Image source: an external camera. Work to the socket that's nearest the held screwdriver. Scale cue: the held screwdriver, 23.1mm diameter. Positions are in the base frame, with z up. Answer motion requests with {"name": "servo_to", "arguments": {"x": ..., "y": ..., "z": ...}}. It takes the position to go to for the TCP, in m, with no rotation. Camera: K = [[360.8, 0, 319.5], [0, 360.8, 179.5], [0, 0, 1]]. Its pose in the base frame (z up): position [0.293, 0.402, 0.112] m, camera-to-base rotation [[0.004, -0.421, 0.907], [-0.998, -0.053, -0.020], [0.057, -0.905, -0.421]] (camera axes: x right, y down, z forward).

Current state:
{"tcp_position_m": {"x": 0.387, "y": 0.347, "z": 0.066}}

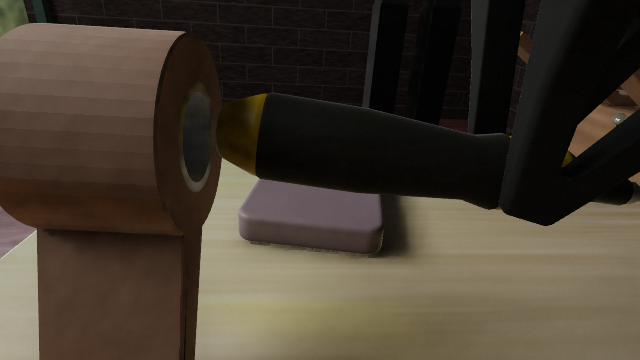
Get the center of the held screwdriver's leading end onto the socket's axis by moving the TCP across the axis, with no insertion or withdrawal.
{"name": "servo_to", "arguments": {"x": 0.387, "y": 0.347, "z": 0.063}}
